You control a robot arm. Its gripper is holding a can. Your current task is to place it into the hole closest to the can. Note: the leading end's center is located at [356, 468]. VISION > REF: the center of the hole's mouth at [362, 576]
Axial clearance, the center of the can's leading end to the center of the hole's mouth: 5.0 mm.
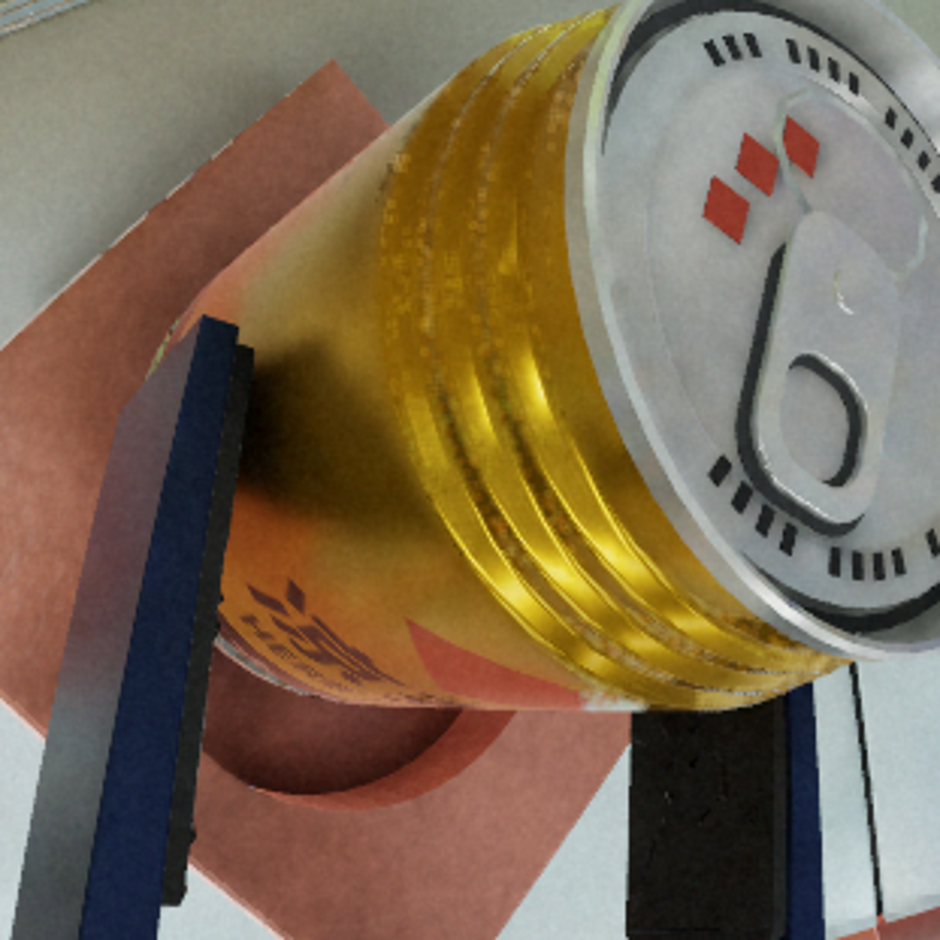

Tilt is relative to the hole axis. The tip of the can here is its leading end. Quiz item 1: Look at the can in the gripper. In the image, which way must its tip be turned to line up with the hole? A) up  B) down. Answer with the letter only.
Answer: A
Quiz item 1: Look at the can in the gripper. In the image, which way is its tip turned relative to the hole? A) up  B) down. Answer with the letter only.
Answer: B
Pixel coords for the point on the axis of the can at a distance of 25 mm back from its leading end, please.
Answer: [448, 435]
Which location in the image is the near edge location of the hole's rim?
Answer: [133, 601]
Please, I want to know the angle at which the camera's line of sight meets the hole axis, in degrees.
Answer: 27°
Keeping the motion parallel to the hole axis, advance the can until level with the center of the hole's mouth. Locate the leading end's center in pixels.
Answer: [340, 471]
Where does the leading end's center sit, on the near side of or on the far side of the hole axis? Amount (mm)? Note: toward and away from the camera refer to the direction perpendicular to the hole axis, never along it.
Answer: near side, 1.8 mm
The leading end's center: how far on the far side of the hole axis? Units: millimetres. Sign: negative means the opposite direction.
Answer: -1.8
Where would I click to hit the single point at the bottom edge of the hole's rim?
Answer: [386, 806]
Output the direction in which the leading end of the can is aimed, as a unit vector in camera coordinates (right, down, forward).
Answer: [-0.53, 0.21, 0.82]
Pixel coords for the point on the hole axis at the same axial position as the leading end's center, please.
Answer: [378, 576]
